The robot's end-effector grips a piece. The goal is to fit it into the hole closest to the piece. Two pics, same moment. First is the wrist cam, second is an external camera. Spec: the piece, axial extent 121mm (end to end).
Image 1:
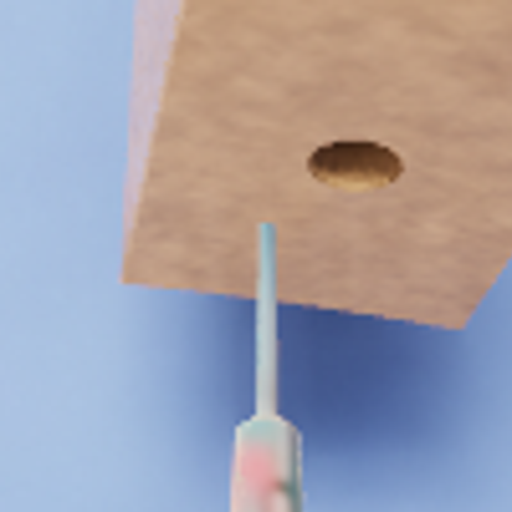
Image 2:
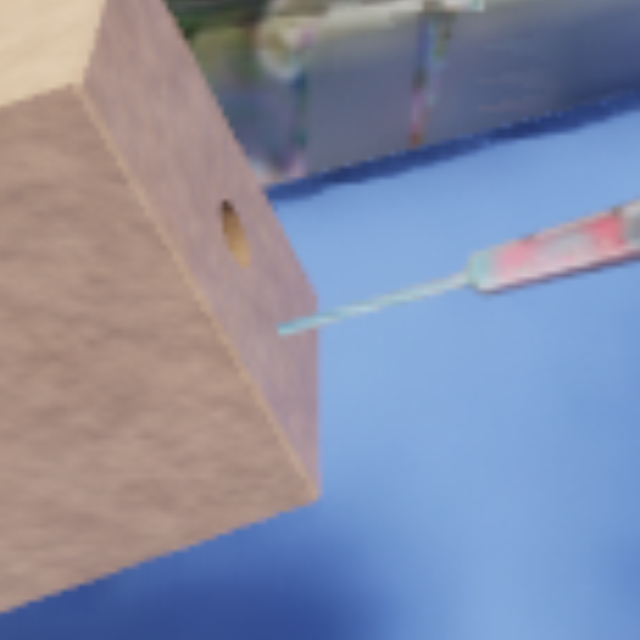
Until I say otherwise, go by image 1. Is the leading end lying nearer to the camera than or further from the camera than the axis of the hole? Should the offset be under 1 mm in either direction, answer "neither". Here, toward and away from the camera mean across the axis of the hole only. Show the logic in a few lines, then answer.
Image 1: leading end at [267, 226], hole at [355, 165]
Image 2: leading end at [278, 330], hole at [234, 233]
Let g be the gap along the axis, d the offset away from image 1's camera, and s the offset to the right in image 1
s ≈ -6.8 mm
In image 1 it looks 5.2 mm out along the axis: 0.77 g + 0.64 d + 0.02 s = 5.2
In image 2 it looks 10.1 mm across the axis (down is positive): 0.7 d - 0.71 s = 10.1
Solving: g = 0.7 mm, d = 7.5 mm
Answer: further

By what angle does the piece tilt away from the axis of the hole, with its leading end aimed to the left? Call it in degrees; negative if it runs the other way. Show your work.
Leading end at [267, 226]
20 mm back along its center line: [267, 439]
If it were straight, that would be at [265, 429]
The difference has a component of 0.9 px to the right
At about 13.39 px/mm, that's 0.9 / 13.39 = 0.1 mm
Its tail end leans asin(0.1 / 20) = 0° that way
Answer: 0

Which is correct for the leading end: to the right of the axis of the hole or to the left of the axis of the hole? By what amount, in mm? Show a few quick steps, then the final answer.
Leading end at [267, 226], hole at [355, 165]
Gap along the axis ≈ 0.8 mm
Pushed straight in, it lands at [267, 219]
Its miss has a component of 88.9 px to the left
Scale that way ≈ 13.05 px/mm
Offset = 88.9 / 13.05 = 6.8 mm
Answer: 6.8 mm left

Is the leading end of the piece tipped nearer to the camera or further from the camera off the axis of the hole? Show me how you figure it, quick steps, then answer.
If it were straight, the piece would be seen about 53° from end-on
It's seen about 58° from end-on
Its tail end leans 58 - 53 = 5° further from the camera, so its leading end points nearer to the camera
Answer: nearer
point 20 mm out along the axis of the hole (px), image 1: [361, 373]
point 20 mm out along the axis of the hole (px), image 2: [437, 166]
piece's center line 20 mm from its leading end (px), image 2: [484, 273]
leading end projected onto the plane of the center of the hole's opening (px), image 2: [270, 333]
